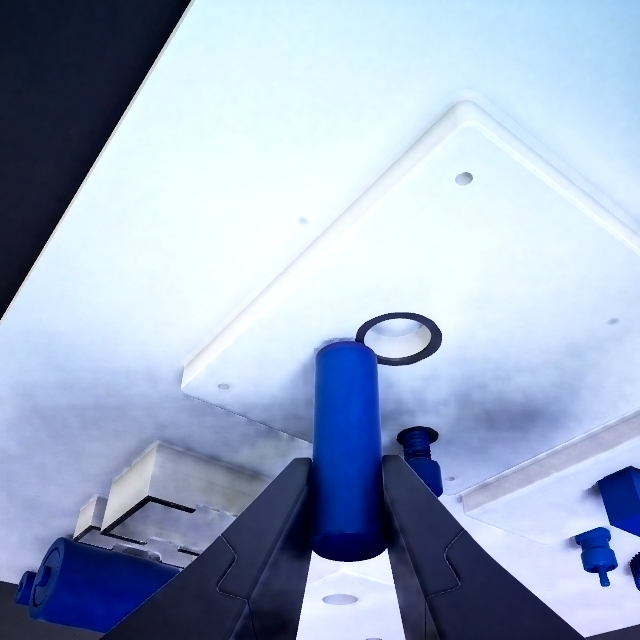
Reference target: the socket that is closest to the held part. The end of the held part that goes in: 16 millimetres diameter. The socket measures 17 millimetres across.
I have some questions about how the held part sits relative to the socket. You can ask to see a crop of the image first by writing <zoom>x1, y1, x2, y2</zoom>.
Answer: <zoom>200, 250, 540, 590</zoom>
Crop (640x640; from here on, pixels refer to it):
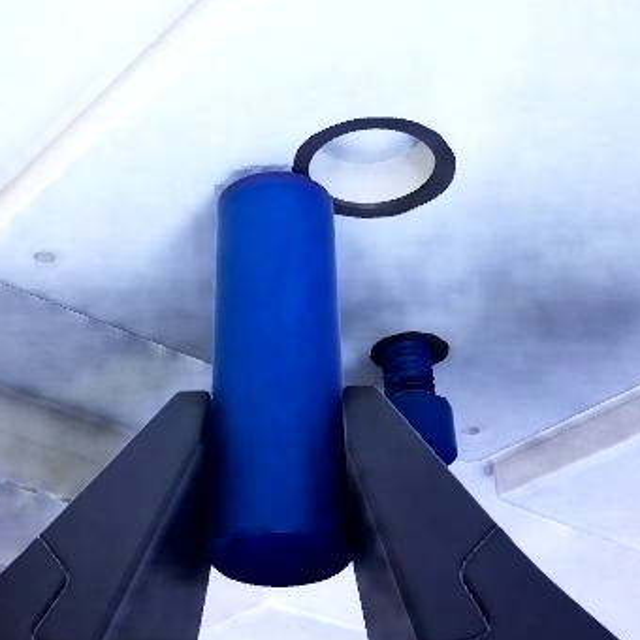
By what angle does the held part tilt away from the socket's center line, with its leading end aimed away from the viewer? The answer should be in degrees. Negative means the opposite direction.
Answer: 1.2
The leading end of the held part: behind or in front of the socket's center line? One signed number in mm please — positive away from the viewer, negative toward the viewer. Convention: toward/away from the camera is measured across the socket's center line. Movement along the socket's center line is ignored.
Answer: 3.7
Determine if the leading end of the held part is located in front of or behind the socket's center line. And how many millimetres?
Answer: behind, 3.7 mm
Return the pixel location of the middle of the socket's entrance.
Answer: (371, 170)
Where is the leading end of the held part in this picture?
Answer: (274, 205)
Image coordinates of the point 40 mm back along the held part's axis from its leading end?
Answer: (281, 481)
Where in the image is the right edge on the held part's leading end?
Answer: (333, 202)
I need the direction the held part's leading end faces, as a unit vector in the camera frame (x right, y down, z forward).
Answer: [0.01, -0.75, 0.66]
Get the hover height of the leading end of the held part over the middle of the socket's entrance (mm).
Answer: 2.5 mm
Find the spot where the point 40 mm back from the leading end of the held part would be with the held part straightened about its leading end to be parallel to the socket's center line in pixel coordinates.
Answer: (280, 484)
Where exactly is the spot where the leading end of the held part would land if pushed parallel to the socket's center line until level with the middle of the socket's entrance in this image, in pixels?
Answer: (274, 191)
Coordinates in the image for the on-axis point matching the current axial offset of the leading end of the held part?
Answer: (373, 184)
